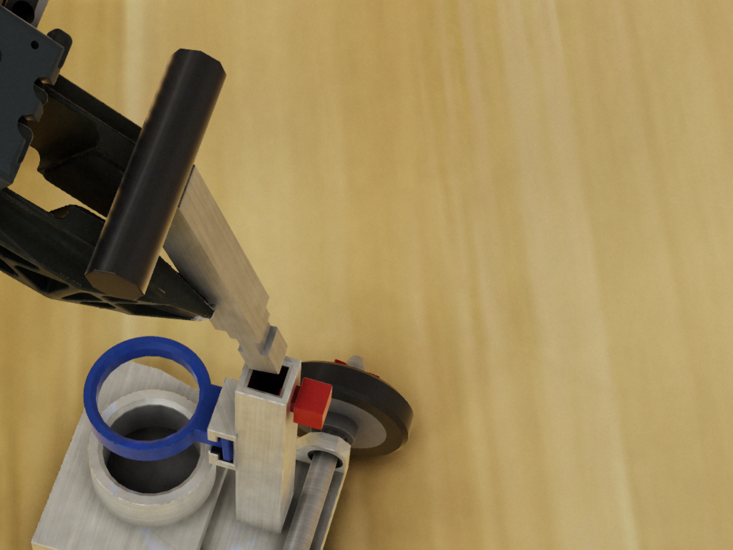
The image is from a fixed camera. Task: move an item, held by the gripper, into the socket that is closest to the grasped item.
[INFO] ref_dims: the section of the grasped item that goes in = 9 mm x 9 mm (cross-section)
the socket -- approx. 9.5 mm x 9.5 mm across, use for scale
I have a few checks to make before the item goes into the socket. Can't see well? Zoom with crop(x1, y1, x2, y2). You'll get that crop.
crop(210, 300, 320, 410)
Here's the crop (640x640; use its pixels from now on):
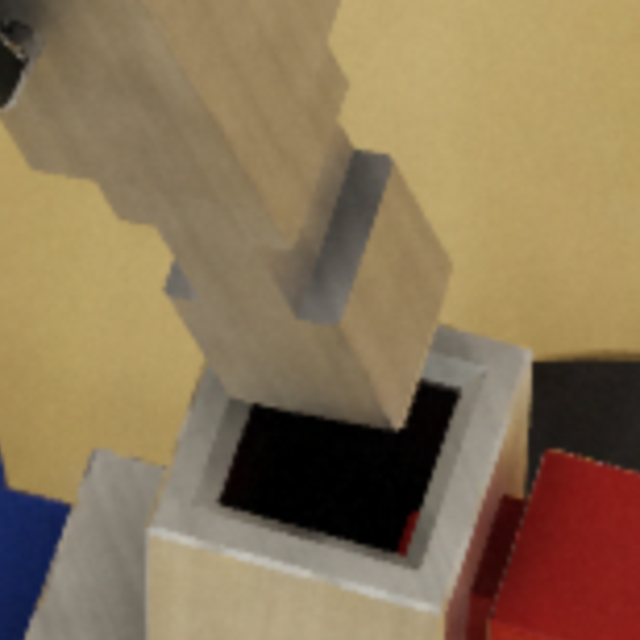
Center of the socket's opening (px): (340, 437)
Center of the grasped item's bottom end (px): (361, 363)
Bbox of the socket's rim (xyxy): [205, 318, 473, 557]
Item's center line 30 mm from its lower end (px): (191, 79)
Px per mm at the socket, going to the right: 20.9
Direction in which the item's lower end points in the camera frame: [0.21, 0.47, 0.86]
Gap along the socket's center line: 2.9 mm
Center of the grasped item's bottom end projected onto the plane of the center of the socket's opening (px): (360, 390)
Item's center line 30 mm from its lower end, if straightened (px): (370, 62)

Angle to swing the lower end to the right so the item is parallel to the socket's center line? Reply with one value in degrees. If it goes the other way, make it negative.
-16

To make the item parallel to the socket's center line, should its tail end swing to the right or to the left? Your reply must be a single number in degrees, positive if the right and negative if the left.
16

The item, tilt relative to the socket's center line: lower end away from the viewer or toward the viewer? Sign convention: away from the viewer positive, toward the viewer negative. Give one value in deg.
1

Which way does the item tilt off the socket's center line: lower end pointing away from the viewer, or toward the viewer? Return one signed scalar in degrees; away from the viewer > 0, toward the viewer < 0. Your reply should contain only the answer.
1

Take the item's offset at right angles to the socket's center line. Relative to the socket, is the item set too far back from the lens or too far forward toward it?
Too far back from the lens, 2.5 mm.
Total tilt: 16°
